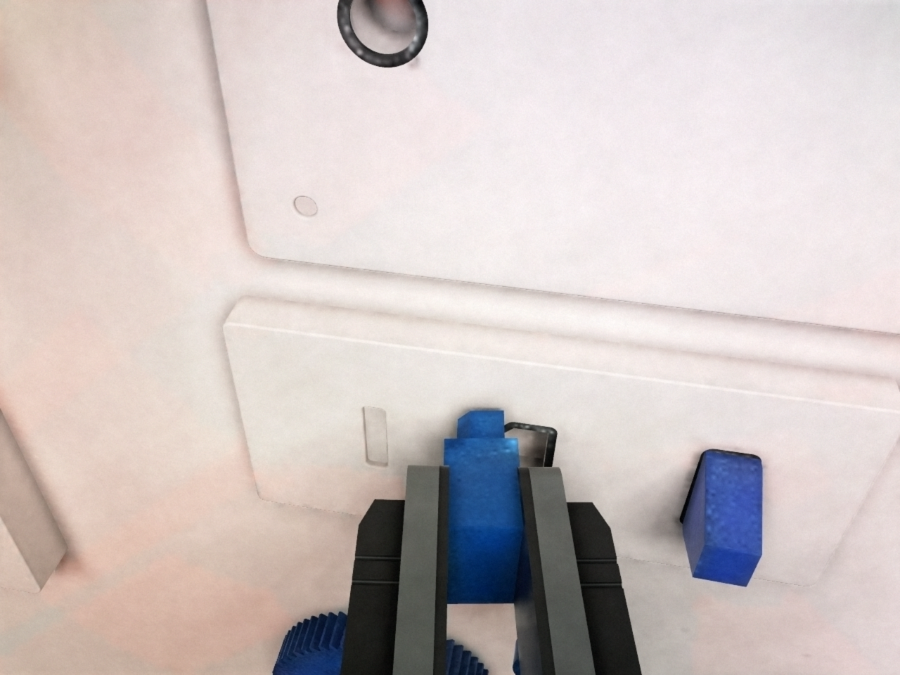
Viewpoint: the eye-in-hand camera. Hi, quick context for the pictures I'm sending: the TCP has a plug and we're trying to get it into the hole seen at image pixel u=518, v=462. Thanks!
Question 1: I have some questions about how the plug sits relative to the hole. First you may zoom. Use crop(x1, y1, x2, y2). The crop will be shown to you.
crop(350, 305, 720, 675)
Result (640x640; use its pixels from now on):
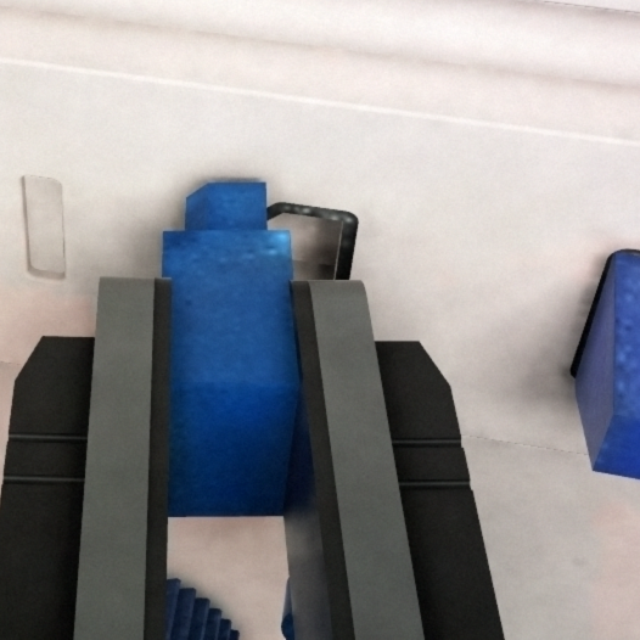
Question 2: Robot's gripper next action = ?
Tilt the plug's tail end 9.9 deg to the left, pivoting on its leading end. Move the plug 7.8 mm to the right and 6.5 mm away from the viewer. Then slide it straight in.
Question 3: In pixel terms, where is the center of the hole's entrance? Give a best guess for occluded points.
(290, 272)
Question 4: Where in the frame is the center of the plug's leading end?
(222, 237)
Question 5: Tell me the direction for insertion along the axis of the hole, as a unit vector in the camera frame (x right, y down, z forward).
[0.17, -0.64, 0.75]
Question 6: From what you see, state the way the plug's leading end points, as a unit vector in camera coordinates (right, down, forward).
[0.00, -0.65, 0.76]
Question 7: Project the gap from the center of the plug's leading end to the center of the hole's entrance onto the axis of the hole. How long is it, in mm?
2.6 mm
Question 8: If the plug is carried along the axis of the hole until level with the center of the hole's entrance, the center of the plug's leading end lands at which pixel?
(226, 219)
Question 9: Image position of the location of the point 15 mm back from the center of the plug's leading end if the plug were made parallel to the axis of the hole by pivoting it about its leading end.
(200, 351)
